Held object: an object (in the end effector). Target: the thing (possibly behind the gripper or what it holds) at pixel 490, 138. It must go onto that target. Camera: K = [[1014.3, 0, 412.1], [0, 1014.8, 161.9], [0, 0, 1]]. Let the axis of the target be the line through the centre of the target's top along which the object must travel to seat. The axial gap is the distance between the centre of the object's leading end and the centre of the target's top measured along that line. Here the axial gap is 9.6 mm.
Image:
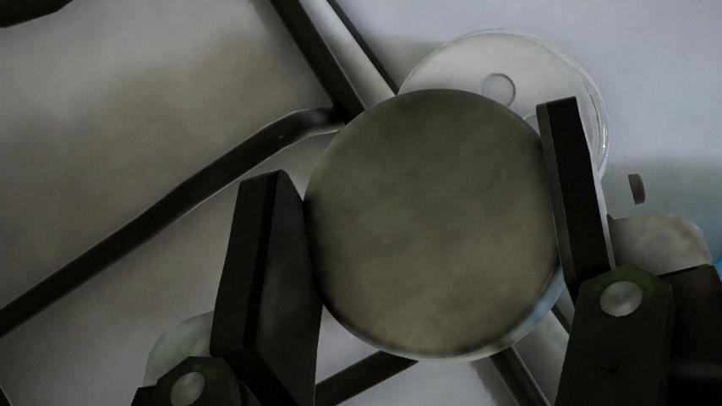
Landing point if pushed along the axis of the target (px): (454, 227)
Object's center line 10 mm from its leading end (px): (433, 222)
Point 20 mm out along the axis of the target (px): (477, 140)

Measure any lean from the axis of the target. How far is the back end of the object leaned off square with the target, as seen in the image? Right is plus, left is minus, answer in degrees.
-4°

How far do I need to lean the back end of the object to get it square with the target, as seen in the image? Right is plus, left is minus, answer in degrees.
4°

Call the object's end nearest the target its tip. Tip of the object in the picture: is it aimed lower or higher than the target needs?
lower

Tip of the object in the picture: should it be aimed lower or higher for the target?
higher
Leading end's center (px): (446, 233)

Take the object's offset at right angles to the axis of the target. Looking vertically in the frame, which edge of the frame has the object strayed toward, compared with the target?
The bottom edge
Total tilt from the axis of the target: 17°
